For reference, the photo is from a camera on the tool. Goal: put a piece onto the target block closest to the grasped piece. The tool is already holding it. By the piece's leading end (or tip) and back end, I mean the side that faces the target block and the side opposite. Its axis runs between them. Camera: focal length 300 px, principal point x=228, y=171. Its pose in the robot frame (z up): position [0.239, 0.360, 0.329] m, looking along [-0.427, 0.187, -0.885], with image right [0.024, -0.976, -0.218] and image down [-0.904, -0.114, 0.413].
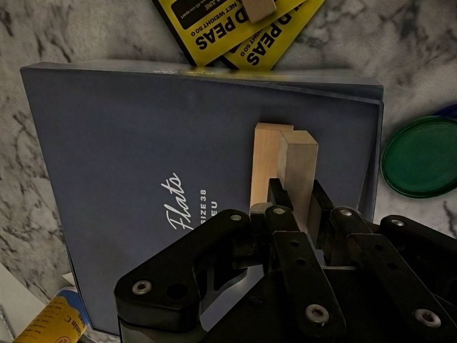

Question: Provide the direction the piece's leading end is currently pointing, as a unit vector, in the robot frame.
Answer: [-0.05, 0.20, -0.98]
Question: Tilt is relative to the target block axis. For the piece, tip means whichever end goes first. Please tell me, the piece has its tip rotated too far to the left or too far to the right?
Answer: Too far to the left.
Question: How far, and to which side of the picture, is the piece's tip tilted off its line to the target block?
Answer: 11° to the left
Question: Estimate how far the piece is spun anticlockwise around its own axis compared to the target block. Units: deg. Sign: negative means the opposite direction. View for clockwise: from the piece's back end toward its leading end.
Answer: 1
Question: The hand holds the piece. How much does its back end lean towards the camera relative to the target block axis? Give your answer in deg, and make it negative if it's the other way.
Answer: 3
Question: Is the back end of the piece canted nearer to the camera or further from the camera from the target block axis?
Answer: Nearer
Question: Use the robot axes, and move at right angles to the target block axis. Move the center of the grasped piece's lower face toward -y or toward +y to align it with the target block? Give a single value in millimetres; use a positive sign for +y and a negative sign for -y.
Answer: 13.4
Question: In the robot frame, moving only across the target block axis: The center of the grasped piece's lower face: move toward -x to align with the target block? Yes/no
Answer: Yes
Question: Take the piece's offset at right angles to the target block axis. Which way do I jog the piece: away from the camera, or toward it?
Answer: away
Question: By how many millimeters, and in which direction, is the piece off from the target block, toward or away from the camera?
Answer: 11.1 mm toward the camera
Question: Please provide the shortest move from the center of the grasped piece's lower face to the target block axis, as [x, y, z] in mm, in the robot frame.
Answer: [-10.5, 13.4, 0.0]
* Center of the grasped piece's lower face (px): x=287, y=192
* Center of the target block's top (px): x=269, y=180
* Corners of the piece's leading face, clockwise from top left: x=280, y=129, x=307, y=130, x=293, y=245, x=270, y=244
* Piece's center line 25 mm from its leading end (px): x=295, y=213
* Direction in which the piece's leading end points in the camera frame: [0.02, -0.38, 0.92]
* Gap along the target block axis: 33.5 mm
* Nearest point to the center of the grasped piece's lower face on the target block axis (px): x=263, y=204
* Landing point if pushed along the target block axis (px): x=289, y=169
